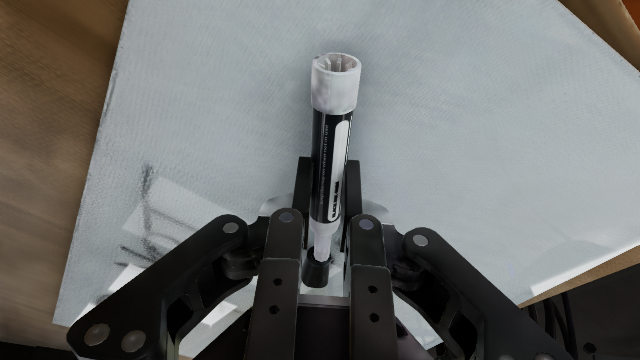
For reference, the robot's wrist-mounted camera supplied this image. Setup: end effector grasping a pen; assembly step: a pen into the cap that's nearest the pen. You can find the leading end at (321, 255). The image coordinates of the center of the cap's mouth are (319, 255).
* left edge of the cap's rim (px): (311, 253)
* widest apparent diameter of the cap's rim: 16 px
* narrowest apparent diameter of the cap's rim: 13 px
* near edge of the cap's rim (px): (317, 261)
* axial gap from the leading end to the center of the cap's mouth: 10.0 mm
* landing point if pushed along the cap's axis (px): (319, 265)
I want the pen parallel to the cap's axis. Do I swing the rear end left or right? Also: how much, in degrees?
right, 6 deg
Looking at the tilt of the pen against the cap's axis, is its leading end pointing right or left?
right
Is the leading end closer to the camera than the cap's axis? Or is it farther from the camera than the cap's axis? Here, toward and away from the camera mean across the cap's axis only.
closer
